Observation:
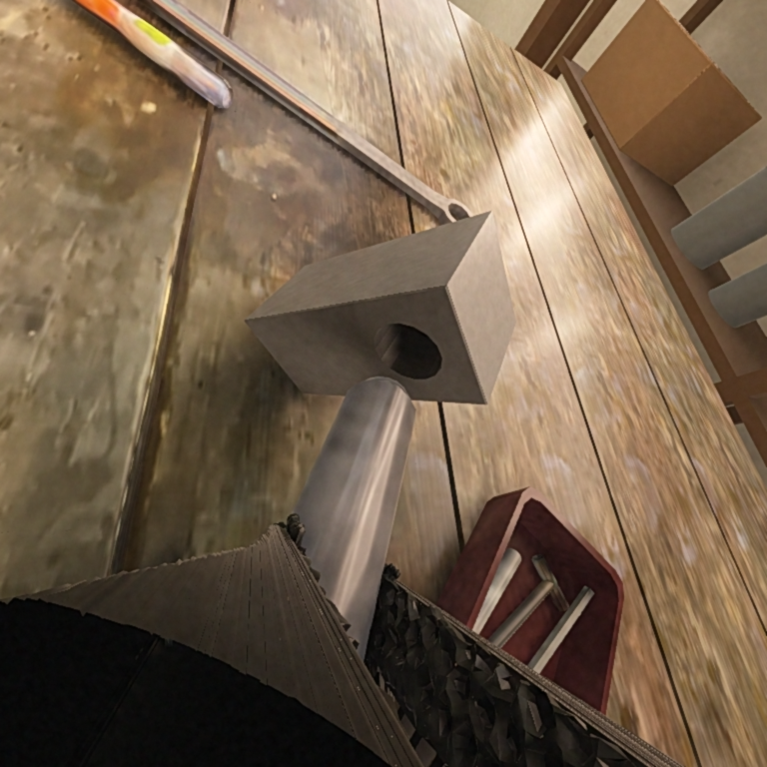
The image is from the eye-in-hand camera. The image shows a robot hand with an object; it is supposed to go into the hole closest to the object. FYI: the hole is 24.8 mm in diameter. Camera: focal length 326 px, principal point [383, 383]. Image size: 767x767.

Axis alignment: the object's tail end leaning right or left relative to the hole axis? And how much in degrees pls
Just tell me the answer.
Right, 9°
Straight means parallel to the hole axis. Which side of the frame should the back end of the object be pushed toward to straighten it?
Left
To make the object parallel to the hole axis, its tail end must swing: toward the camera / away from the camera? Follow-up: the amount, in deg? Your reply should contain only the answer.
Away, 13°
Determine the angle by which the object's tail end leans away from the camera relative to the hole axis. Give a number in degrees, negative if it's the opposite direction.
-13
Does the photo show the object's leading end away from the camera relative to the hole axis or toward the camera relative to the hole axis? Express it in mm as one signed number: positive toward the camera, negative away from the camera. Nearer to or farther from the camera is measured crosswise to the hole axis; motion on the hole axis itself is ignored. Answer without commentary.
-9
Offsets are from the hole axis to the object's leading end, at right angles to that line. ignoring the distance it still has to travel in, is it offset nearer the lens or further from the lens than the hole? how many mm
further from the lens, 9 mm
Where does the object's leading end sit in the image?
[385, 392]
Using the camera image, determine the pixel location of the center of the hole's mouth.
[406, 353]
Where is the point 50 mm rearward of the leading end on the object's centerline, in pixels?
[336, 539]
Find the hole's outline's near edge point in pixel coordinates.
[420, 330]
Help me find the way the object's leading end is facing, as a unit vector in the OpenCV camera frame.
[0.23, -0.66, 0.72]
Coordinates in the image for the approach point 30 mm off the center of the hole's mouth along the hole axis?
[365, 421]
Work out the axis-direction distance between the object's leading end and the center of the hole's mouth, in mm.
13 mm
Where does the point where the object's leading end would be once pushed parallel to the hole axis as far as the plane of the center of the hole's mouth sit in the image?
[400, 367]
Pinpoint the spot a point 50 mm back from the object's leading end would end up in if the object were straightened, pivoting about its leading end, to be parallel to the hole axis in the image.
[300, 534]
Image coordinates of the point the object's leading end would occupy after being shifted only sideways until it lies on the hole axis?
[391, 379]
